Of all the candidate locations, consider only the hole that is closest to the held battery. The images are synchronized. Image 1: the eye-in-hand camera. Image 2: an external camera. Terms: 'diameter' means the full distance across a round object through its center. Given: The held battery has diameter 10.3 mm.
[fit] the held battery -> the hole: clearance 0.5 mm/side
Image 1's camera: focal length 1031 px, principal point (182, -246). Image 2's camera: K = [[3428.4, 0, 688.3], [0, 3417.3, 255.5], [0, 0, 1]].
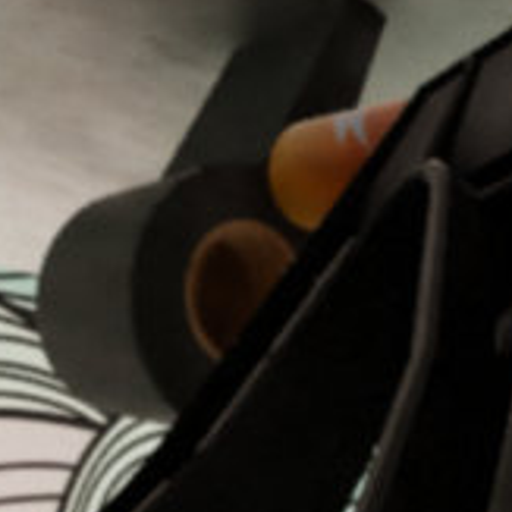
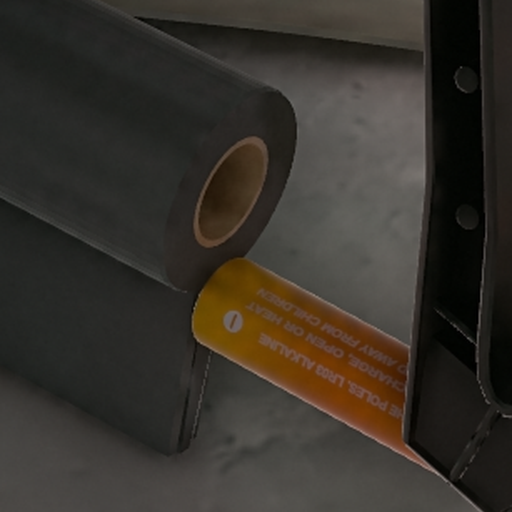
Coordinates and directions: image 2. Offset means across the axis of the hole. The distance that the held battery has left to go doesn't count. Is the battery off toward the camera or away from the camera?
away from the camera

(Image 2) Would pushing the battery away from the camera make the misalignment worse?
Yes

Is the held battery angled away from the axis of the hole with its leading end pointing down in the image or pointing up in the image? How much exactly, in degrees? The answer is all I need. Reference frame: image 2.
Up, 1 deg

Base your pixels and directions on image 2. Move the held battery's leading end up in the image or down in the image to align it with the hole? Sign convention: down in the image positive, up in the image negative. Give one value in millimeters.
-11

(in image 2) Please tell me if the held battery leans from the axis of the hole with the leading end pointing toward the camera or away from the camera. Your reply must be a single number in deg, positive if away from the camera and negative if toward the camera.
2

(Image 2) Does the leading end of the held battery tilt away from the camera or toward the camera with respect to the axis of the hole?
Away
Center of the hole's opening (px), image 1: (246, 293)
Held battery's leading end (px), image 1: (309, 175)
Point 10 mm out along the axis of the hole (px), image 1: (296, 291)
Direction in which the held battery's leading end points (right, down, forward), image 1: [-0.41, 0.41, 0.82]
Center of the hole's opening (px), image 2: (231, 192)
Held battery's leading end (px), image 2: (217, 297)
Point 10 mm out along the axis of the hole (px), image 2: (308, 231)
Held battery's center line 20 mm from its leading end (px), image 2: (367, 379)
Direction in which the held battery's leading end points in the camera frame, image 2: [-0.83, -0.42, 0.36]
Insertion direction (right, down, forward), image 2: [-0.85, -0.42, 0.32]
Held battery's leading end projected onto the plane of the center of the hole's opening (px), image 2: (210, 293)
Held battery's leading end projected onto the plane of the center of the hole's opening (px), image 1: (304, 176)

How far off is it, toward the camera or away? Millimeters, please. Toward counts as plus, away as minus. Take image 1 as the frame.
-8 mm

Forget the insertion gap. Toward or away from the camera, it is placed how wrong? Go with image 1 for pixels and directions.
Too far away from the camera

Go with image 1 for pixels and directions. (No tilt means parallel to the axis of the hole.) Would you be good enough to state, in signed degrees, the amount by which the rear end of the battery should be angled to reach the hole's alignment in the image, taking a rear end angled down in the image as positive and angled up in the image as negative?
-2°
